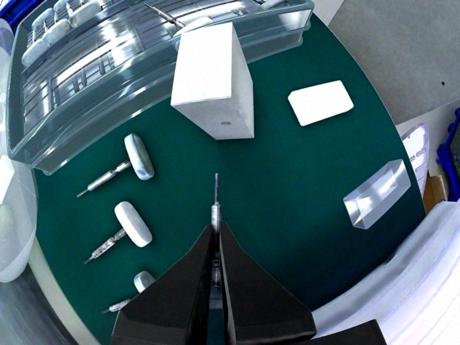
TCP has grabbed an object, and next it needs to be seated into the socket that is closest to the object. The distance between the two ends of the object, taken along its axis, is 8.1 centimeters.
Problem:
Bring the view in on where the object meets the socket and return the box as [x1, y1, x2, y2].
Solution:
[160, 70, 300, 210]
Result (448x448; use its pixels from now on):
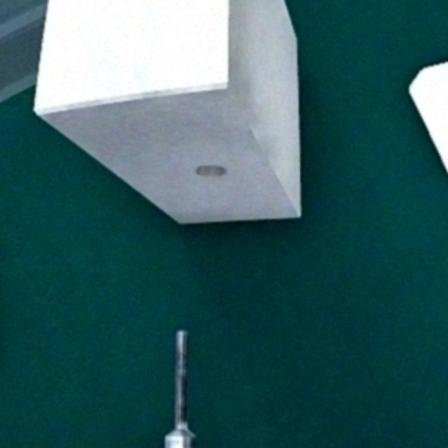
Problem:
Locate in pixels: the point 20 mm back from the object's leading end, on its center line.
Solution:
[180, 441]
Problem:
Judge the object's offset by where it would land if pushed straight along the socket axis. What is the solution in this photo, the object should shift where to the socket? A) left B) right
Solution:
B
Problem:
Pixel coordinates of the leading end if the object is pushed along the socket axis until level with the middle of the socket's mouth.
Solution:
[186, 174]
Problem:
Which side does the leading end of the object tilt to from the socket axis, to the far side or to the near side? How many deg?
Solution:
far side, 1°
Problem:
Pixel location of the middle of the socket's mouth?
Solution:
[210, 171]
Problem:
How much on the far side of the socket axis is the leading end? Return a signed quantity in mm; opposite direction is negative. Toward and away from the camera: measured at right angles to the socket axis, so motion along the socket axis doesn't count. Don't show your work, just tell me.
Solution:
2.0
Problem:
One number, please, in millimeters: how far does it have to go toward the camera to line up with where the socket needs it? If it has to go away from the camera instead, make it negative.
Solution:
+2.0 mm
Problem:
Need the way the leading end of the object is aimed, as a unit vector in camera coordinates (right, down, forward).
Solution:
[0.01, -0.99, 0.12]
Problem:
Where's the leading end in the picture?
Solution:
[182, 330]
